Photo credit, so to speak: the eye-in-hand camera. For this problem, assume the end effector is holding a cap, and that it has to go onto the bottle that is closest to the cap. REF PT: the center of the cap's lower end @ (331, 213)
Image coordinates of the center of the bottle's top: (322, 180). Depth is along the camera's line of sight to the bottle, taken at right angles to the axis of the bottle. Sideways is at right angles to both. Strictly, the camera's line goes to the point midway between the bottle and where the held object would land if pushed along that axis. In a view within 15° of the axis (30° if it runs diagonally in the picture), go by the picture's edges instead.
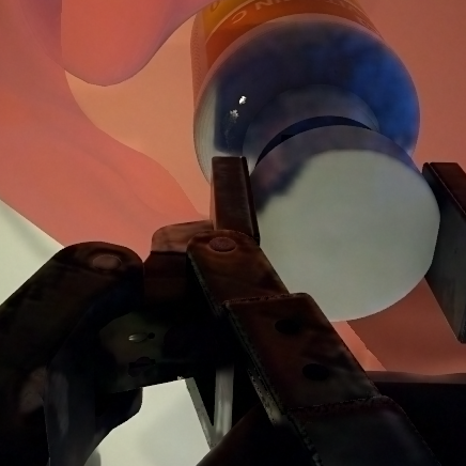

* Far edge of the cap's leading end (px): (356, 286)
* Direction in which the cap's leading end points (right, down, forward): [-0.01, -0.47, 0.88]
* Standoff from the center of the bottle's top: 0.0110 m
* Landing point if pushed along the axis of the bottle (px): (322, 187)
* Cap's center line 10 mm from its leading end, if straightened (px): (340, 238)
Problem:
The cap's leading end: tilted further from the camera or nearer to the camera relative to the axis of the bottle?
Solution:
Further
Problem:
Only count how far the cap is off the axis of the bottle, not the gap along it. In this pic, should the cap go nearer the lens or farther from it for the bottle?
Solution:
Nearer
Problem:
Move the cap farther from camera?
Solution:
No
